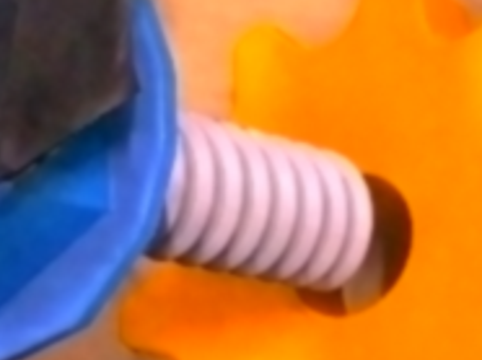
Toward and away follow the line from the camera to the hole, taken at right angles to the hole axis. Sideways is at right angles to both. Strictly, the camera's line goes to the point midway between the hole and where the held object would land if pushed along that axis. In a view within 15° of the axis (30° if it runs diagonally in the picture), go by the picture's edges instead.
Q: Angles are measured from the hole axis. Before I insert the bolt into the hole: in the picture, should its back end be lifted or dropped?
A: Lifted

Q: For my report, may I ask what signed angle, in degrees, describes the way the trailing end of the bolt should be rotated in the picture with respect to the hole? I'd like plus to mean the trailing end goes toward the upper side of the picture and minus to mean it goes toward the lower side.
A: +7°

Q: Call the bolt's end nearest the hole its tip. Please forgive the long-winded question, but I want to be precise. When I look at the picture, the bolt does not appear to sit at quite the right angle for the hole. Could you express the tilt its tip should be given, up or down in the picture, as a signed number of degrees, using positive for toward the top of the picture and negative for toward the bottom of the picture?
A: -7°

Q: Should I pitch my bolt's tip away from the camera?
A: No.

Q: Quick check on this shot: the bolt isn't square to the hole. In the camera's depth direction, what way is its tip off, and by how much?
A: Away from the camera, 6°

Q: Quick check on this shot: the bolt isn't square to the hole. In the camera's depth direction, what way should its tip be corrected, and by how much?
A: Toward the camera, 6°
